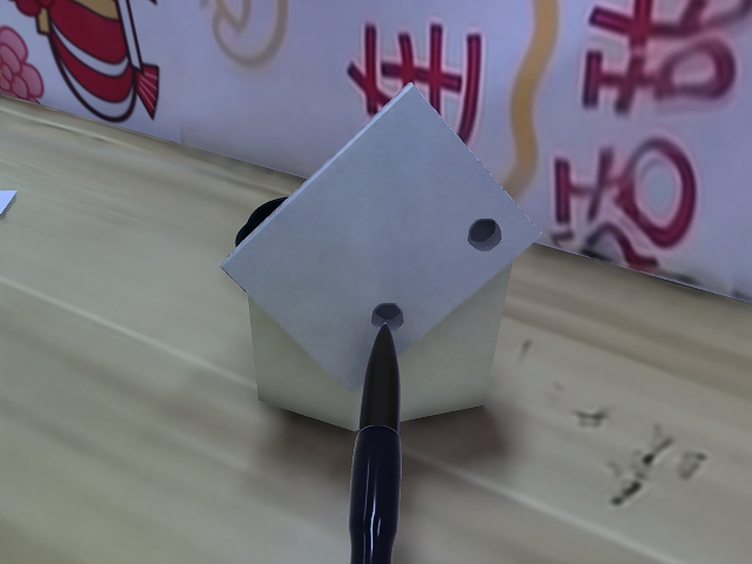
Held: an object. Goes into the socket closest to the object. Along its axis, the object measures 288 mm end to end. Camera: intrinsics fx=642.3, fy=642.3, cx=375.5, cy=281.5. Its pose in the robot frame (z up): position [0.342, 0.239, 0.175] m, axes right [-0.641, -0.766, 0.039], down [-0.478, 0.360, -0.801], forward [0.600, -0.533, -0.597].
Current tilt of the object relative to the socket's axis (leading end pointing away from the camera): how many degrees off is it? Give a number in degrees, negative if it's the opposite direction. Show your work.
If it were straight, the object would be seen about 21° from end-on
It's seen about 44° from end-on
Its back end leans 44 - 21 = 23° away from the camera, so its leading end points towards the camera
Answer: -23
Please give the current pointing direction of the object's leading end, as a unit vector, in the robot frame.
[0.73, -0.68, 0.07]
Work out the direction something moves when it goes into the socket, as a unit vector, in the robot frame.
[0.70, -0.64, -0.33]
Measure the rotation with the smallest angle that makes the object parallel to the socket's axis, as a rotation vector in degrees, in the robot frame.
[16, 17, 0]
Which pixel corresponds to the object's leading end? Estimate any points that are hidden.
(385, 323)
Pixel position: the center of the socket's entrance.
(387, 317)
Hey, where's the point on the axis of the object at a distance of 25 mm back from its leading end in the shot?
(380, 400)
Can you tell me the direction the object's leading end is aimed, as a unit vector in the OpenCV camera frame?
[0.05, -0.65, 0.76]
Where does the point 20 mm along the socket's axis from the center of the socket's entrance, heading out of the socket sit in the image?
(386, 347)
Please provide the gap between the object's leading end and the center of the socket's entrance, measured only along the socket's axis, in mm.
4.6
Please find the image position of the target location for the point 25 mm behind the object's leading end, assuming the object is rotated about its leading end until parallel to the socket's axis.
(384, 364)
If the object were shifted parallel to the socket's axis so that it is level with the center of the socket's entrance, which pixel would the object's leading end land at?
(385, 316)
